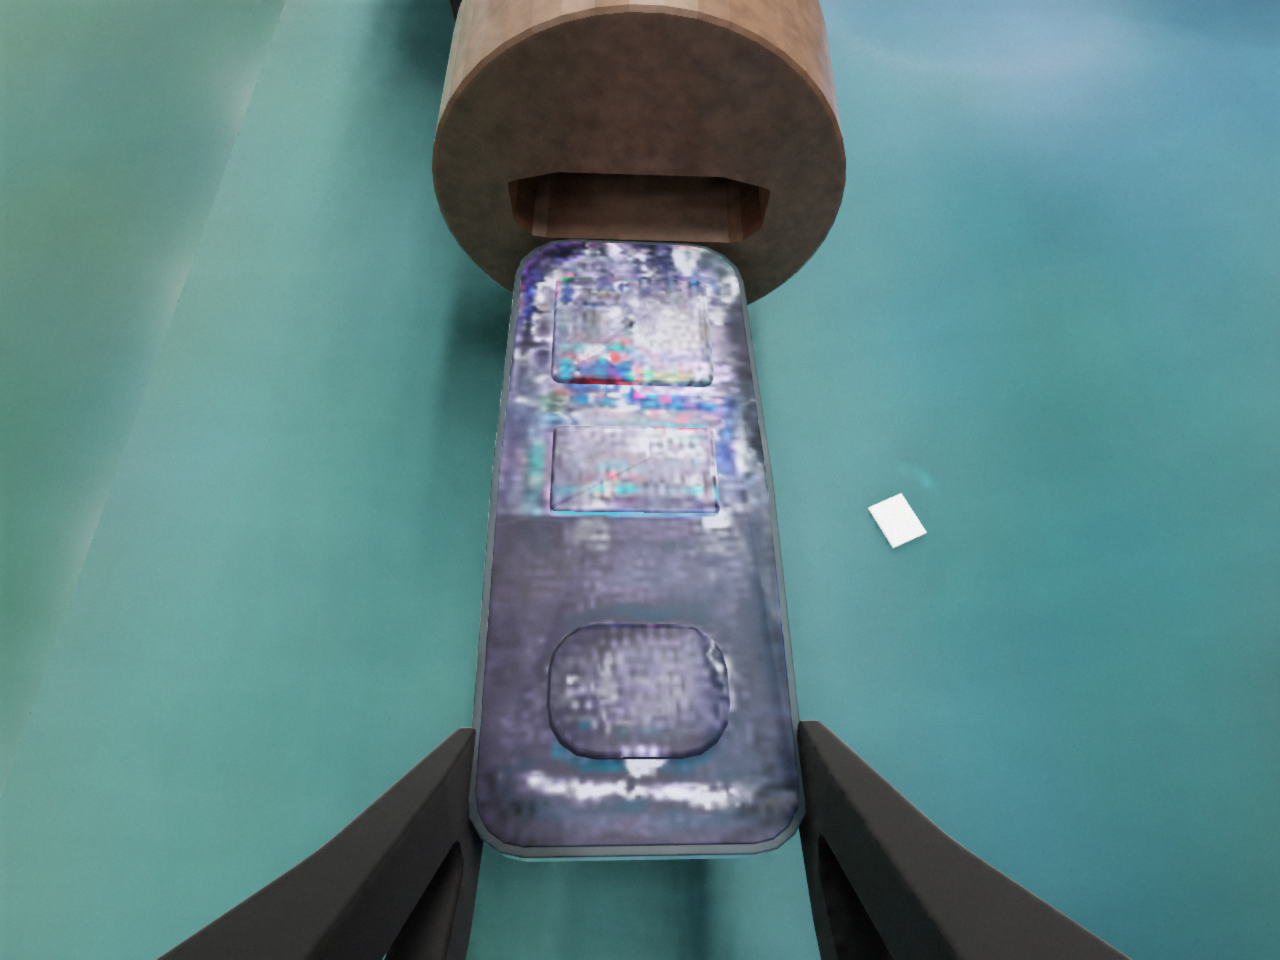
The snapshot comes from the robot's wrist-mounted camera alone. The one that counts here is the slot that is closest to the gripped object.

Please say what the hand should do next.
Tilt the gripped object's rear end 6 deg farther from the camera, pivoting on its leading end. Twist it 2 deg counterclockwise, as seen from its rear end. Shift the gripped object 1.9 mm right and 10.6 mm closer to the camera. Then guide it straight in.

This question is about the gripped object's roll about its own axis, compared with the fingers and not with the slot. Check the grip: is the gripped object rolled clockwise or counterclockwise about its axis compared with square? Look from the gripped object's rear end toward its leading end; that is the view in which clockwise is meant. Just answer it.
clockwise
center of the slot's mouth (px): (638, 209)
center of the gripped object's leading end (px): (629, 255)
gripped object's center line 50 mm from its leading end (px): (632, 449)
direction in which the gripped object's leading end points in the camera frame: [-0.02, -0.86, 0.51]
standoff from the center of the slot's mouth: 2.7 mm
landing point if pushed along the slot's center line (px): (629, 245)
